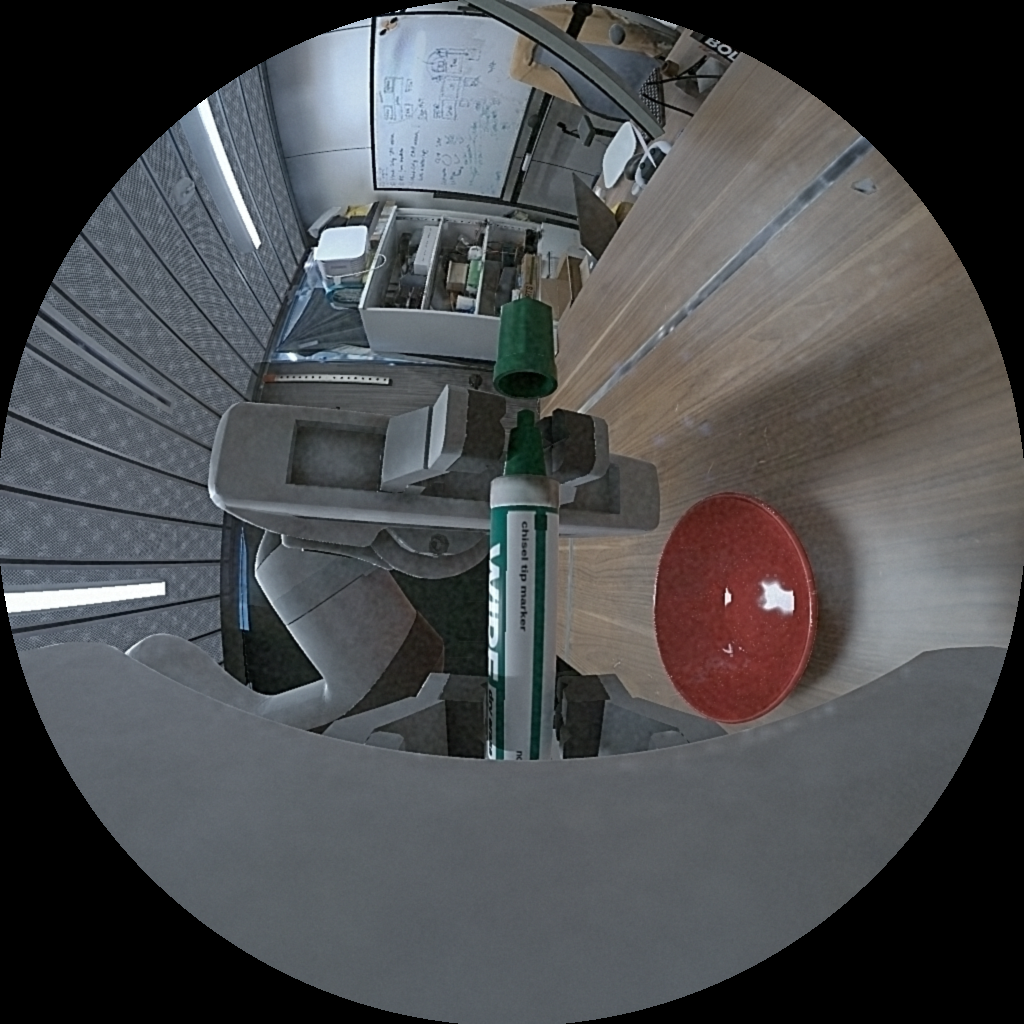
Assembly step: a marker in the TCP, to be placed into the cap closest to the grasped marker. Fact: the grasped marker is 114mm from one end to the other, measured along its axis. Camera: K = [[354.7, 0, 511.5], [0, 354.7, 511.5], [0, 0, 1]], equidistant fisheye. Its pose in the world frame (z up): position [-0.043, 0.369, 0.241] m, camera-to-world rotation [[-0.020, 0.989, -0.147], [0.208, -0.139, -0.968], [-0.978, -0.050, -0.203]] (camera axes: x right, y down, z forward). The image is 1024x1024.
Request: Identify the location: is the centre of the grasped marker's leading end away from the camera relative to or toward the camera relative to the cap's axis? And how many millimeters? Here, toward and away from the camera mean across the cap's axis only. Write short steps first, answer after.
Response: Leading end at (525, 406), cap at (525, 385)
Gap along the axis ≈ 7.6 mm
Pushed straight in, it lands at (526, 381)
Its miss has a component of 4.1 px toward the camera
Scale that way ≈ 1.78 px/mm
Offset = 4.1 / 1.78 = 2.3 mm
=> toward, 2.3 mm

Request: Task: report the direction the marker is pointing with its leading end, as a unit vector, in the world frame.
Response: [-1.00, 0.02, 0.01]

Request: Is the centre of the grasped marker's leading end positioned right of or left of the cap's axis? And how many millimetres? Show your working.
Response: Leading end at (525, 406), cap at (525, 385)
Gap along the axis ≈ 7.6 mm
Pushed straight in, it lands at (526, 381)
Its miss has a component of 0.7 px right
Scale that way ≈ 3.71 px/mm
Offset = 0.7 / 3.71 = 0.2 mm
=> right, 0.2 mm

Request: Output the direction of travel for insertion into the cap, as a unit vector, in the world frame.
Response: [-1.00, 0.00, -0.01]

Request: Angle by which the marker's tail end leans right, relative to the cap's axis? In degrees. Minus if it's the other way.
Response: 1

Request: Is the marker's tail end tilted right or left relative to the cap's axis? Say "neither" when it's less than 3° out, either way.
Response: neither

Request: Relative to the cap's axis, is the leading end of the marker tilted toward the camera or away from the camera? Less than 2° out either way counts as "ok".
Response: ok

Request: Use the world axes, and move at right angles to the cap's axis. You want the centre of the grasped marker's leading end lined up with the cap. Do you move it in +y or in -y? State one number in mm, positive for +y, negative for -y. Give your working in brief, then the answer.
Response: Move right ≈ -0.2 mm, along [0.01, 0.24, -0.97]
Move away from the camera ≈ 2.3 mm, along [0.00, -0.97, -0.24]
y: -0.2 × 0.24 + 2.3 × -0.97 = -2.3 mm
=> -2.3
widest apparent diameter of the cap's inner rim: 55 px
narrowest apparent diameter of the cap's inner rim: 26 px
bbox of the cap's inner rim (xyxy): [498, 371, 552, 397]
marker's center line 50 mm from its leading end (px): (523, 605)
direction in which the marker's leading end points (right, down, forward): [0.02, -0.99, 0.12]
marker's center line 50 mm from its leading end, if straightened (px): (521, 605)
